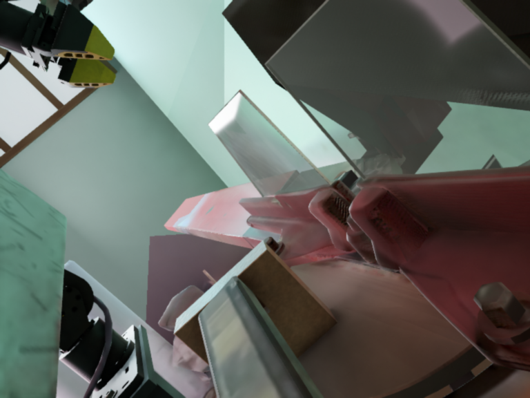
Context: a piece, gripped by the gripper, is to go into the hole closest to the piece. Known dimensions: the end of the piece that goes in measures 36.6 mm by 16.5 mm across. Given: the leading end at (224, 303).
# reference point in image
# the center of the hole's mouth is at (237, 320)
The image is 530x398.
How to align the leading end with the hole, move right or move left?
Right
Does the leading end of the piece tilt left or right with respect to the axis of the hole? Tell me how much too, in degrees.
12° left
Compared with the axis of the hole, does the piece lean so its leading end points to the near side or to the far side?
Far side
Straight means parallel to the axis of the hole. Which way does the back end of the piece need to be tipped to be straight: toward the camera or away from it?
The back end needs to be tipped away from the camera.
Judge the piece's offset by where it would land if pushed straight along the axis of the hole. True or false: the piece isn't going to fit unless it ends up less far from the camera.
False
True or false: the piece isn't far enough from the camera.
True
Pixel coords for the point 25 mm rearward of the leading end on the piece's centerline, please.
(233, 317)
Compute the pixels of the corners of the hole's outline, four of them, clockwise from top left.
(203, 331), (249, 289), (271, 310), (225, 351)
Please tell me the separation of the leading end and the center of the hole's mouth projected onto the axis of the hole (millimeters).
4.5
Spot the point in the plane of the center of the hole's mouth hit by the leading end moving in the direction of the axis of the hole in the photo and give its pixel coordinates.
(224, 300)
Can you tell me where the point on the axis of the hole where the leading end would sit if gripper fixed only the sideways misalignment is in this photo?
(237, 324)
